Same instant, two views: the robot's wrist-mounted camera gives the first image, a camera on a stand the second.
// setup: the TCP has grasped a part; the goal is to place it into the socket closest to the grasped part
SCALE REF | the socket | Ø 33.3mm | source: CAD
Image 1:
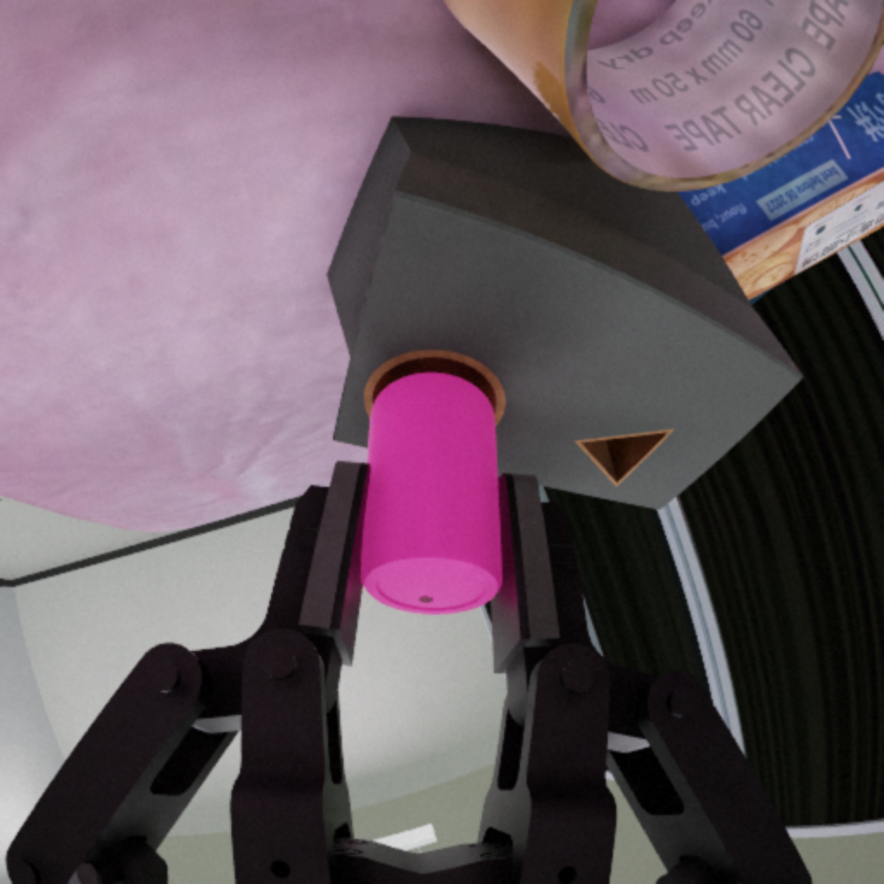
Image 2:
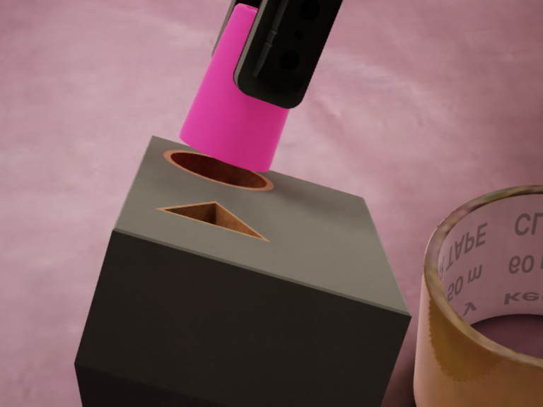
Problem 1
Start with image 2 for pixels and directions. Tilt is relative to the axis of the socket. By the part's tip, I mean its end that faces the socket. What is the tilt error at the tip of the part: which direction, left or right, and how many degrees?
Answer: Left, 4°
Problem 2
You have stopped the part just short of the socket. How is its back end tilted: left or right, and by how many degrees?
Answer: Right, 4°
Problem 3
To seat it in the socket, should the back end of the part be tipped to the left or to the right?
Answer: left
